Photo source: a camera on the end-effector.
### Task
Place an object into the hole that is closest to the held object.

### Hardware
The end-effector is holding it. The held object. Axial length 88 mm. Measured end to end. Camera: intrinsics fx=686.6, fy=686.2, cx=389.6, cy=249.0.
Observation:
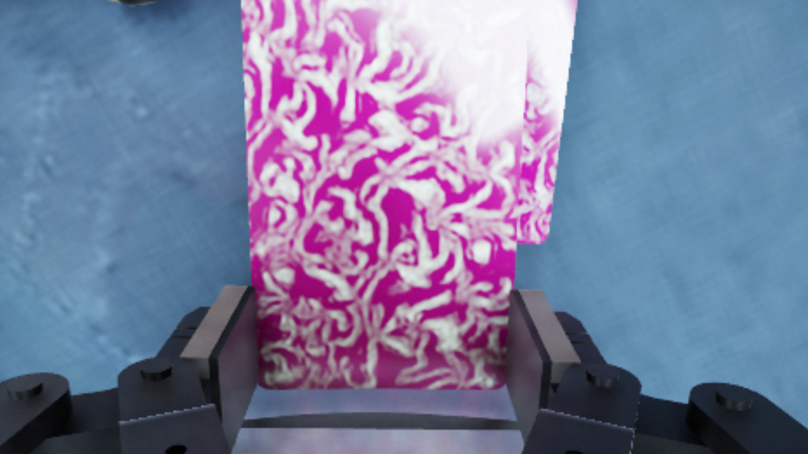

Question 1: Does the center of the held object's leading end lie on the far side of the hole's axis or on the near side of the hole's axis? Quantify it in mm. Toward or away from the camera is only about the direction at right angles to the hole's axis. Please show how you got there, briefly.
Leading end at (382, 389), hole at (380, 420)
Gap along the axis ≈ 5.4 mm
Pushed straight in, it lands at (381, 409)
Its miss has a component of 10.9 px to the far side
Scale that way ≈ 2.47 px/mm
Offset = 10.9 / 2.47 = 4.4 mm
Answer: Far side, 4.4 mm
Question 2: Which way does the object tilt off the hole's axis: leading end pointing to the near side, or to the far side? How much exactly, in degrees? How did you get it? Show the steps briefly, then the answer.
Leading end at (382, 389)
50 mm back along its center line: (383, 169)
If it were straight, that would be at (384, 173)
The difference has a component of 5.4 px to the far side
At about 1.09 px/mm, that's 5.4 / 1.09 = 5.0 mm
Its back end leans asin(5.0 / 50) = 6° that way, so its leading end points to the near side
Answer: Near side, 6°
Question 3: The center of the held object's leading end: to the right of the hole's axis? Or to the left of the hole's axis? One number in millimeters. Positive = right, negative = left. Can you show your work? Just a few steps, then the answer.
Leading end at (382, 389), hole at (380, 420)
Gap along the axis ≈ 5.4 mm
Pushed straight in, it lands at (381, 409)
Its miss has a component of 0.9 px right
Scale that way ≈ 4.42 px/mm
Offset = 0.9 / 4.42 = 0.2 mm
Answer: 0.2
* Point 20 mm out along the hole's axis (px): (381, 340)
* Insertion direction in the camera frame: [-0.01, 0.94, 0.33]
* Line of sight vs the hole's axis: 57°
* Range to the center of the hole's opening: 15.8 cm
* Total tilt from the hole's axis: 6°
